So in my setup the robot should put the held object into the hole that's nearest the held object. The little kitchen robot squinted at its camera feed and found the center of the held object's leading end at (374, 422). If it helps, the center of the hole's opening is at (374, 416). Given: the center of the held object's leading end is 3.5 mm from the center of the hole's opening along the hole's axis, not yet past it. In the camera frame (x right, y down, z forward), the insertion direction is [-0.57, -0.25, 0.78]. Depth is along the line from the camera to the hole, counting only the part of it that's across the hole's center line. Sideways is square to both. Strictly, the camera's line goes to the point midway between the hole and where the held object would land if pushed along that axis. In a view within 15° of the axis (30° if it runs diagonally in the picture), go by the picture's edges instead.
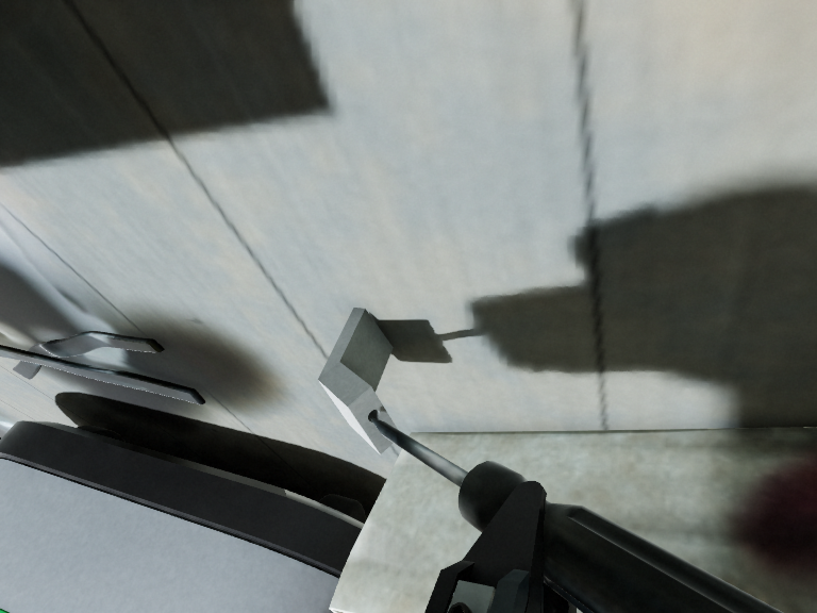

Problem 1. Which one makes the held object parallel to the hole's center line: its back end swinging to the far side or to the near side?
Far side
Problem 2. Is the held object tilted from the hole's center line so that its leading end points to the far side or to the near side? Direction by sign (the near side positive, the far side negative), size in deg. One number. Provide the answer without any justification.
-11
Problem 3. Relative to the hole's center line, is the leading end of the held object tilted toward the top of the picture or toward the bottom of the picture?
Down
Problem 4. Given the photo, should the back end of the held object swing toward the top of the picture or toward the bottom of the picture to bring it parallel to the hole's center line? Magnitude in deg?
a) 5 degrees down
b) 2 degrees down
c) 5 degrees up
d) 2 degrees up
a
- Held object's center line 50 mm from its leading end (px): (431, 459)
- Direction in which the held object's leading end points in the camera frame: [-0.51, -0.07, 0.86]
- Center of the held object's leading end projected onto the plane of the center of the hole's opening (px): (370, 419)
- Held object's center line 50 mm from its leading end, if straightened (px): (438, 479)
